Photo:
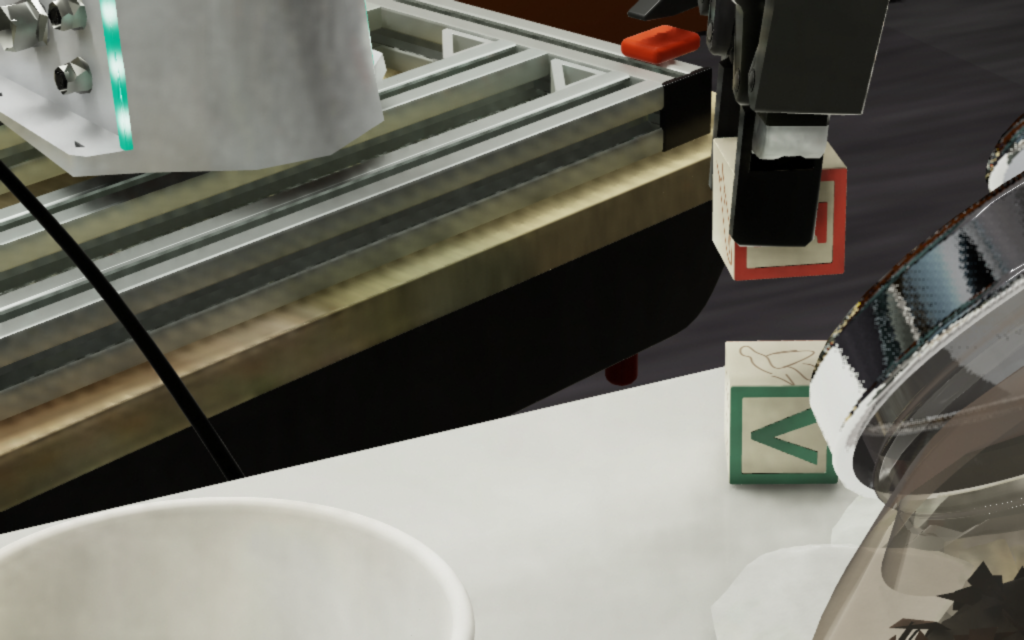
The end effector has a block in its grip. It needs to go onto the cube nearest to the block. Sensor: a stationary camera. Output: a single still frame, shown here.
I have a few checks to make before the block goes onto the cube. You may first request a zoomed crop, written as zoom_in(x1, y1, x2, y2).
zoom_in(690, 170, 1010, 490)
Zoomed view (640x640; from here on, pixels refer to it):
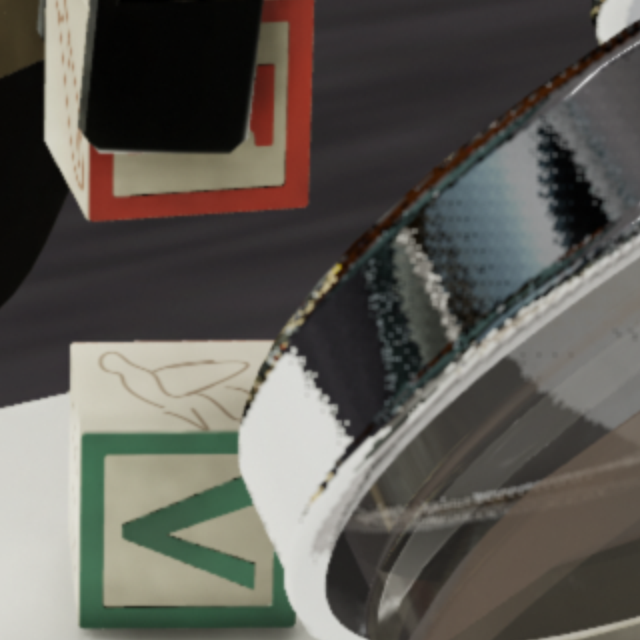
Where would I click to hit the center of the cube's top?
[183, 384]
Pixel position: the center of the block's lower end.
[174, 174]
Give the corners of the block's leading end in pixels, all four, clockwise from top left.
[43, 141], [256, 127], [309, 208], [87, 223]
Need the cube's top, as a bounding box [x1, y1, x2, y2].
[68, 338, 303, 433]
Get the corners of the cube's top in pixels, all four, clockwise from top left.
[68, 340], [284, 338], [303, 431], [78, 433]
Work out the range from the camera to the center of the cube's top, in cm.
68.5 cm
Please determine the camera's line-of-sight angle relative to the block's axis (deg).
69
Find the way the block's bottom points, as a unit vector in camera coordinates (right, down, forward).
[0.02, 0.92, 0.38]
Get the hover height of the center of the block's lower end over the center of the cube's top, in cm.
3.1
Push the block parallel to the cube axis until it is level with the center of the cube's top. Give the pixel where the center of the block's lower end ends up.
[170, 388]
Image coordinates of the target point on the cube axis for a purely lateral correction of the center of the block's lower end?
[187, 170]
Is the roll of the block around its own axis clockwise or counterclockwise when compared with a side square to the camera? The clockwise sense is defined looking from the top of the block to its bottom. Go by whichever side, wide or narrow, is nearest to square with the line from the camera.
Counterclockwise
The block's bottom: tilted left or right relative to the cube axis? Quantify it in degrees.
0°
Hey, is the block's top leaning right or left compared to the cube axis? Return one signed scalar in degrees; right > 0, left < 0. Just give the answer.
0
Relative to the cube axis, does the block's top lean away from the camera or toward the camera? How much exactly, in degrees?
1° away
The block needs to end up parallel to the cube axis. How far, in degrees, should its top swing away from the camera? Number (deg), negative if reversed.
-1
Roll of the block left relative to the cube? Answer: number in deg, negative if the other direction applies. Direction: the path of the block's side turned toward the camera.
-9
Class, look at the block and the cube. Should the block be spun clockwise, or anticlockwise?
clockwise
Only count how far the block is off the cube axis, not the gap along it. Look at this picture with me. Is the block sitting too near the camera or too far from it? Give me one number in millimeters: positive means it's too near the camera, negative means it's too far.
+1 mm
